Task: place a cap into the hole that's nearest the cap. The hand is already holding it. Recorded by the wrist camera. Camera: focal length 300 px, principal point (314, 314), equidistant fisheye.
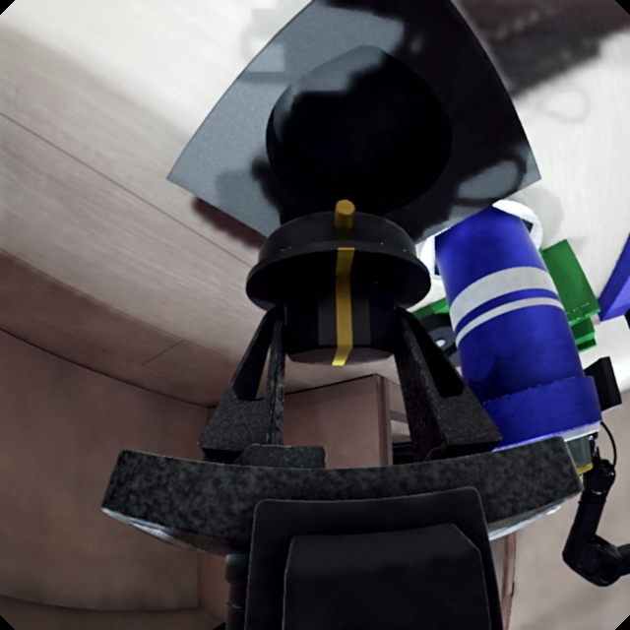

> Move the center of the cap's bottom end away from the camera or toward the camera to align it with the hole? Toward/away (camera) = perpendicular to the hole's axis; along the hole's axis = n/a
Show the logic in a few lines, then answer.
Leading end at (337, 255), hole at (360, 147)
Gap along the axis ≈ 28.6 mm
Pushed straight in, it lands at (335, 213)
Its miss has a component of 63.6 px away from the camera
Scale that way ≈ 1.71 px/mm
Offset = 63.6 / 1.71 = 37.2 mm
Answer: toward
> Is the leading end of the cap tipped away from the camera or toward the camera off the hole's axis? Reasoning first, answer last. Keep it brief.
If it were straight, the cap would be seen about 49° from end-on
It's seen about 61° from end-on
Its back end leans 61 - 49 = 12° away from the camera, so its leading end points toward the camera
Answer: toward
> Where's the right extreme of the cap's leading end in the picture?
(412, 251)
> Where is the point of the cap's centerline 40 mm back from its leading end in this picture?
(340, 343)
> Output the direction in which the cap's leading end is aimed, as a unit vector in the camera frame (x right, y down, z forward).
[0.00, -0.95, 0.30]
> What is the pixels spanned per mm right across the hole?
2.3
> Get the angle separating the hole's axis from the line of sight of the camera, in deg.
29°
